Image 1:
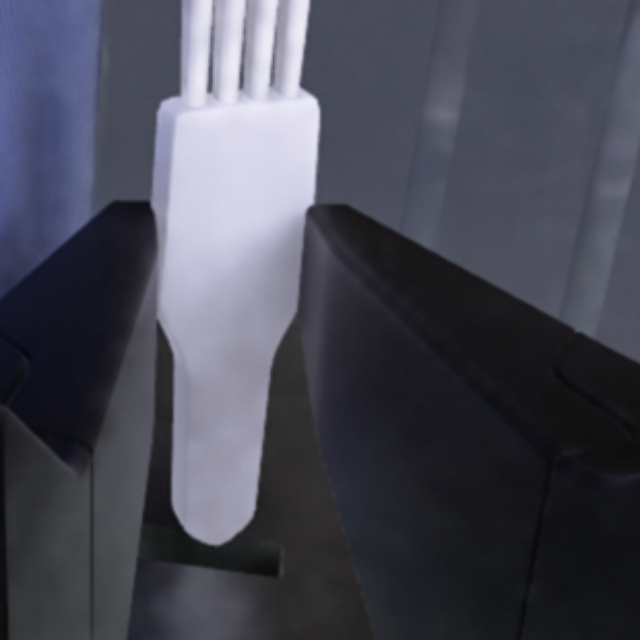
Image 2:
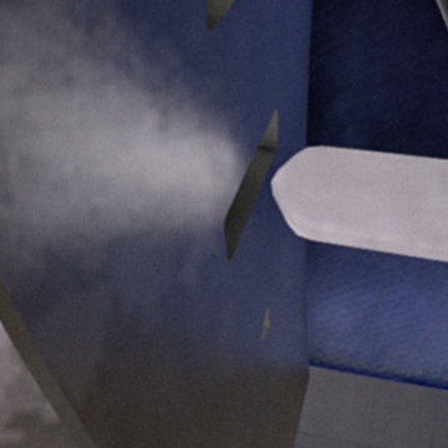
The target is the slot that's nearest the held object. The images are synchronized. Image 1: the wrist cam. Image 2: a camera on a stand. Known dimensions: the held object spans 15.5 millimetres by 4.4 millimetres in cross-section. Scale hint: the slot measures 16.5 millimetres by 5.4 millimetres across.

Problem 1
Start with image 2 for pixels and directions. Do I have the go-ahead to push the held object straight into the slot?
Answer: No. Tilt the held object's tail end 2.1 degrees down in the image, pivoting on its leading end. Roll it 27.0 degrees clockwise, as seen from its tail end. Then guide it straight in.
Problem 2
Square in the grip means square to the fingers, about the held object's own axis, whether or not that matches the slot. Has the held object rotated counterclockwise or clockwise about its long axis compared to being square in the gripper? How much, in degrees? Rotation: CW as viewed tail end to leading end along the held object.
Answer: counterclockwise, 19.2 degrees
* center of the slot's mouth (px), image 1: (205, 549)
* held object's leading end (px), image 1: (211, 533)
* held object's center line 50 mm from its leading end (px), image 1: (240, 91)
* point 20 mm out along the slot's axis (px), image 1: (218, 388)
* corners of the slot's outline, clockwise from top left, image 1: (131, 522), (283, 542), (283, 578), (124, 556)
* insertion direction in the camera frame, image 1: [-0.03, 0.94, 0.35]
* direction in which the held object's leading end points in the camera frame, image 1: [-0.01, 0.93, 0.38]
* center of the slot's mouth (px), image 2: (253, 181)
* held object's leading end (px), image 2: (274, 187)
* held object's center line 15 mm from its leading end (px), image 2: (433, 208)
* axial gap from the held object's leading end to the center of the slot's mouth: 2 mm
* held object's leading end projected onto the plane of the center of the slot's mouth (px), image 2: (251, 183)
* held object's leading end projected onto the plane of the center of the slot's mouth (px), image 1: (209, 550)
